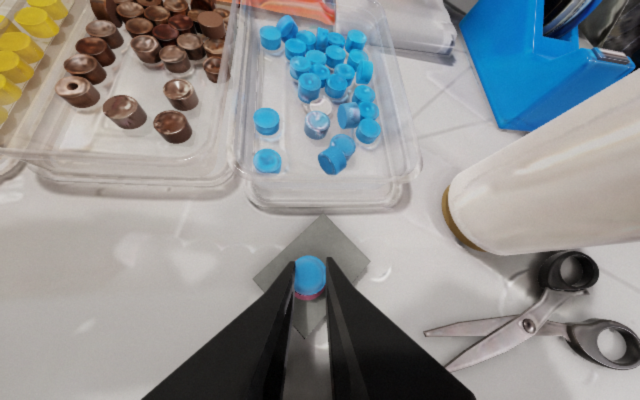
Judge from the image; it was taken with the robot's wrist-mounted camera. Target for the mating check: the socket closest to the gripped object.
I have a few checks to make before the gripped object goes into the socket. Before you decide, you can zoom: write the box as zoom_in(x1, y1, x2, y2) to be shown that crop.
zoom_in(240, 240, 340, 340)
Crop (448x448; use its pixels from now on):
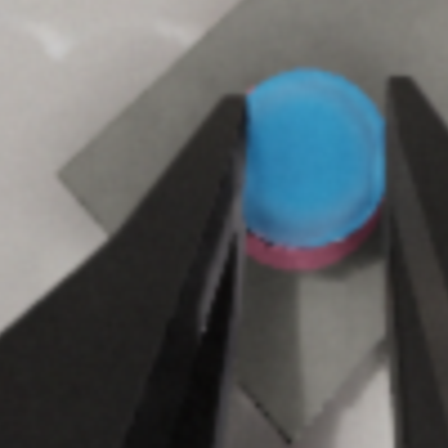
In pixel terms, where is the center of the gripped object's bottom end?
[299, 166]
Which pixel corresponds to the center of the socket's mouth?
[301, 168]
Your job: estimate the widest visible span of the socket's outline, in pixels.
167 px
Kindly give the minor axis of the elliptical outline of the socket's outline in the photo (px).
154 px
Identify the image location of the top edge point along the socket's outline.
[303, 87]
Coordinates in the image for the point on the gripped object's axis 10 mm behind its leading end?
[307, 155]
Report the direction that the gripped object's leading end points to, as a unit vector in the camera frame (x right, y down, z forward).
[-0.14, 0.45, 0.88]
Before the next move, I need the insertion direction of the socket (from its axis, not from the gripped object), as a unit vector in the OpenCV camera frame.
[-0.17, 0.34, 0.93]
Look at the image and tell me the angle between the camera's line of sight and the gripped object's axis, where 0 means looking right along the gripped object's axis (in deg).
8°
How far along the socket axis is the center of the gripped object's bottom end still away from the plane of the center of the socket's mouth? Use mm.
Unclear from nearly end-on: roughly 0 to 13 mm. A look from the side would help.
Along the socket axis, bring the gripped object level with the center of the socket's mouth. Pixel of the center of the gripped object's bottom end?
[297, 166]
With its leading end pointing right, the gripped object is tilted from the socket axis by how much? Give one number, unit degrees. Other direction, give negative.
+2
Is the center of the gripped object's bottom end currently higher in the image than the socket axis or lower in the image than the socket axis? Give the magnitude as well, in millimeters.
Higher, 0.3 mm
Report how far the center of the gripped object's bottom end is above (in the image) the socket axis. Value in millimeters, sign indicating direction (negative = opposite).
+0.3
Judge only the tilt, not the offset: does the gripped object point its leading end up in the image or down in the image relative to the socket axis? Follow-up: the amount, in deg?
Down, 7°
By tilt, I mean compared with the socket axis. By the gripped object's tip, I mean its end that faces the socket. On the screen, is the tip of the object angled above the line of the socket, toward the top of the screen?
No
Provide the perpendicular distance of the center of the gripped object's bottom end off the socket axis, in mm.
0.6 mm
